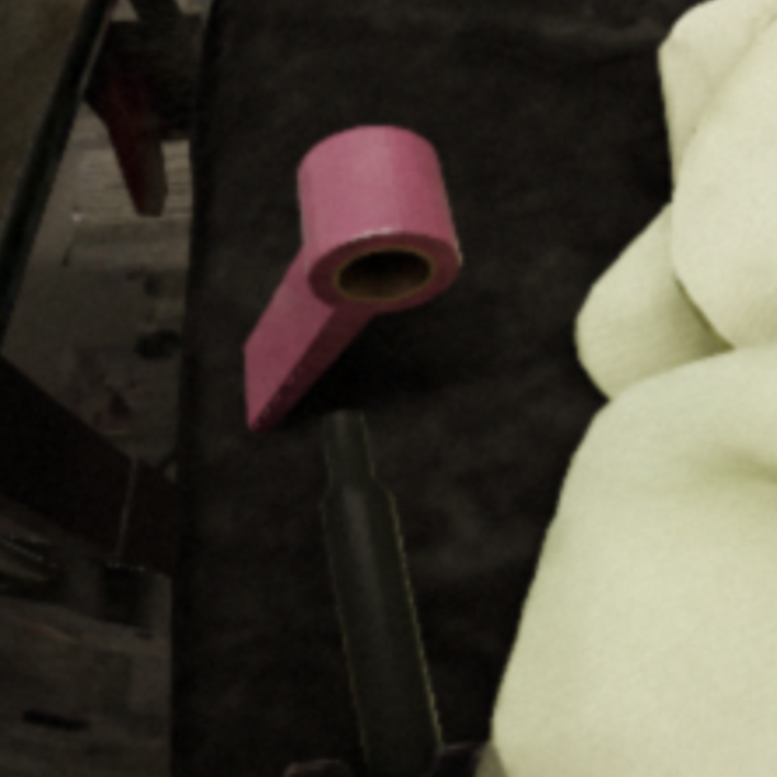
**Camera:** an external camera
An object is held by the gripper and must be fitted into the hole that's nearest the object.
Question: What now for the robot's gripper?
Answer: Swing the object's back end 12 deg toward the viewer, pivoting on its leading end. Shift the object 9.4 mm to the right. Then guide it straight in.
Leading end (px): [341, 414]
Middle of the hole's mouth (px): [384, 275]
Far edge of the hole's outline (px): [386, 298]
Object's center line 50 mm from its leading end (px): [401, 743]
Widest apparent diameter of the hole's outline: 93 px
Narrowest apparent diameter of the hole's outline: 48 px
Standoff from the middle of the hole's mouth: 24.0 mm
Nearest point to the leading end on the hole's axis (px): [406, 408]
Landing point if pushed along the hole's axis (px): [326, 280]
